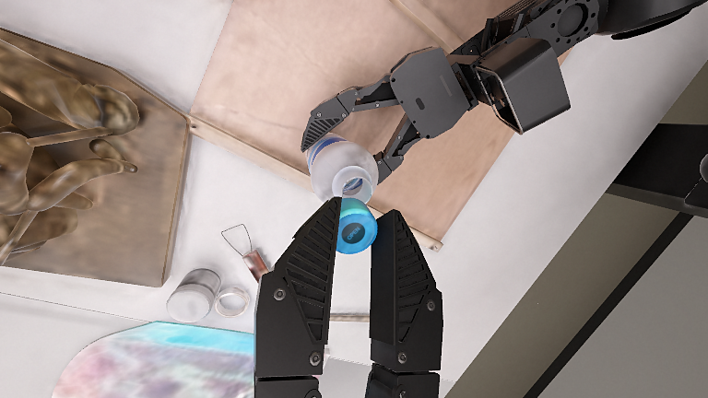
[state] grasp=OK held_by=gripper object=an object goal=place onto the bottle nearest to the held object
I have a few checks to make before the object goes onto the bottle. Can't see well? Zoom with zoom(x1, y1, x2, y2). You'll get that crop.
zoom(260, 150, 380, 270)
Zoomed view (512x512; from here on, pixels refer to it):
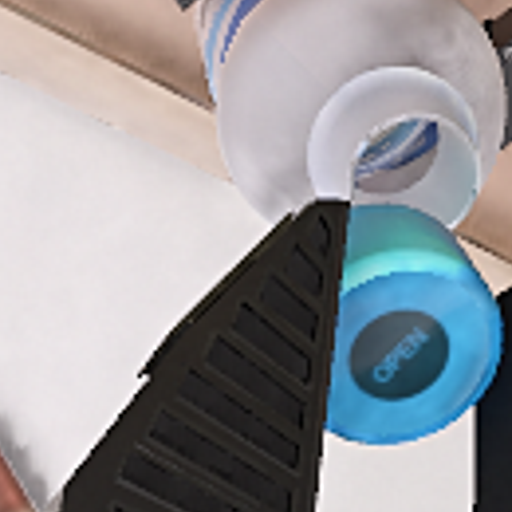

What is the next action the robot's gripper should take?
Swing the object's tail end 4° toward the top of the picture, pivoting on its leading end. Shift the object 1.37 cm to the right and 0.83 cm toward the top of the picture. Then slide it straight on.
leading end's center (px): [371, 297]
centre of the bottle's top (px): [414, 178]
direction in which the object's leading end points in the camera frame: [-0.25, -0.38, 0.89]
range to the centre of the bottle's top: 17.9 cm
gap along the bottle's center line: 3.02 cm
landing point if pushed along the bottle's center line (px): [338, 228]
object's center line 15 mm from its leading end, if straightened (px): [393, 342]
